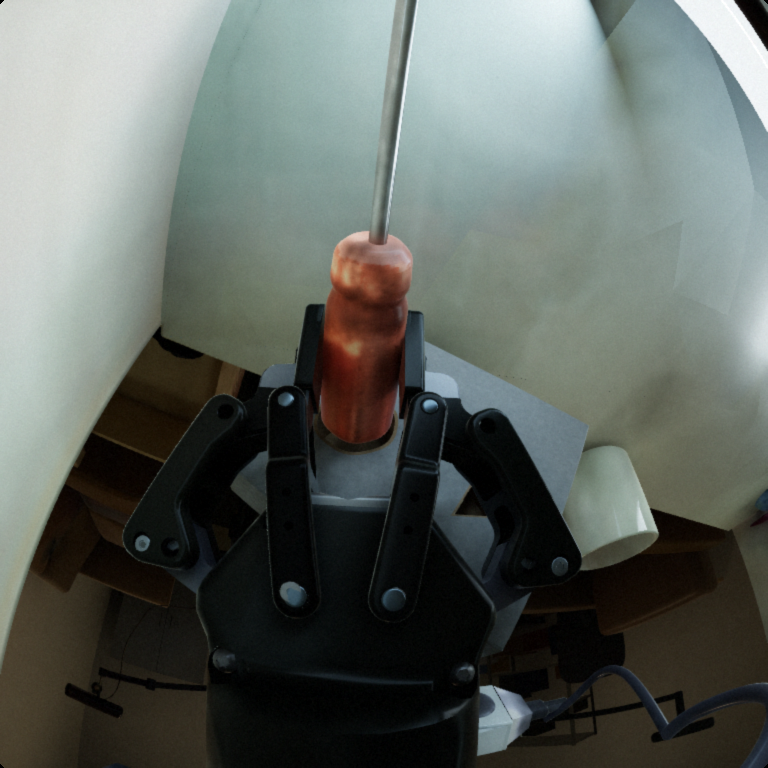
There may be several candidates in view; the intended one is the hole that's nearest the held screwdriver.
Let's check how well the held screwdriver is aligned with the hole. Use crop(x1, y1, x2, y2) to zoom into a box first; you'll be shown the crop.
crop(210, 130, 640, 560)
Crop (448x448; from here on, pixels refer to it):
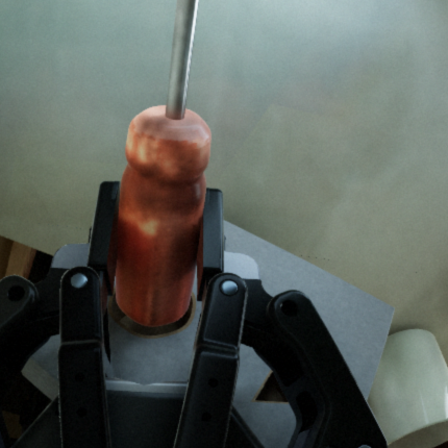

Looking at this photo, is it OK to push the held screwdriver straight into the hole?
Yes. It's lined up and straight, so slide it straight in.

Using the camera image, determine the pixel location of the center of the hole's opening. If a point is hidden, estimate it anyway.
(152, 302)

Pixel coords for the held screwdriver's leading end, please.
(153, 301)

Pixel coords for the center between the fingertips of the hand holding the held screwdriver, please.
(160, 198)

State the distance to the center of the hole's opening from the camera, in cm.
17.4 cm

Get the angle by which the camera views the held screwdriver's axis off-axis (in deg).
39°

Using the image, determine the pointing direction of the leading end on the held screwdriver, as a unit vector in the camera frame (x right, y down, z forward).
[-0.11, 0.70, 0.70]

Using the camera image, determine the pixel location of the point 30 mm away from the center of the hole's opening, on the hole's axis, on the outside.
(156, 253)

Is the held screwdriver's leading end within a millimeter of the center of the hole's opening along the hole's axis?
Yes

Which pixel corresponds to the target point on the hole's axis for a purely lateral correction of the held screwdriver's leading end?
(152, 301)

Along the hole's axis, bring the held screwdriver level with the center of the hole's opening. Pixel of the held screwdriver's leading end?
(152, 302)

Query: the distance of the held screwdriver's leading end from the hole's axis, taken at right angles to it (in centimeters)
0.04 cm

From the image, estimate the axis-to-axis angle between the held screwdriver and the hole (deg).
1°
